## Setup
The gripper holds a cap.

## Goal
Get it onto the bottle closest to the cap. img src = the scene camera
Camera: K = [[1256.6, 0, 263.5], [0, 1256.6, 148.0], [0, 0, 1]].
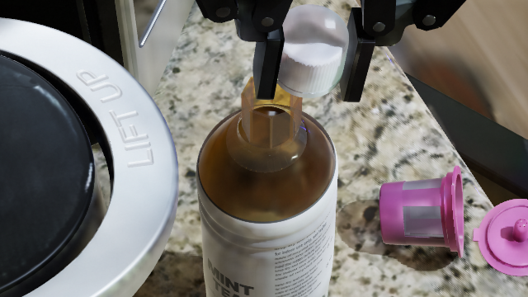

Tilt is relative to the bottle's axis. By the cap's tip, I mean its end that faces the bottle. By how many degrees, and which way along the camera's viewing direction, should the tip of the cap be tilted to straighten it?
5° toward the camera

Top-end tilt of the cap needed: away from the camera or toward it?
The top end needs tilting 5° away from the camera.

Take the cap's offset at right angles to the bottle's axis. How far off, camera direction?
7.1 mm too far from the camera.

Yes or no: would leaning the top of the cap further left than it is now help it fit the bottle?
yes

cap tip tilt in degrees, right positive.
-4

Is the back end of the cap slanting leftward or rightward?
It slants rightward.

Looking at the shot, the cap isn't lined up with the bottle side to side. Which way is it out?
Right

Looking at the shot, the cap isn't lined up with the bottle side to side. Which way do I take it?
Left

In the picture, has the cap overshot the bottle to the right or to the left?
It has overshot to the right.
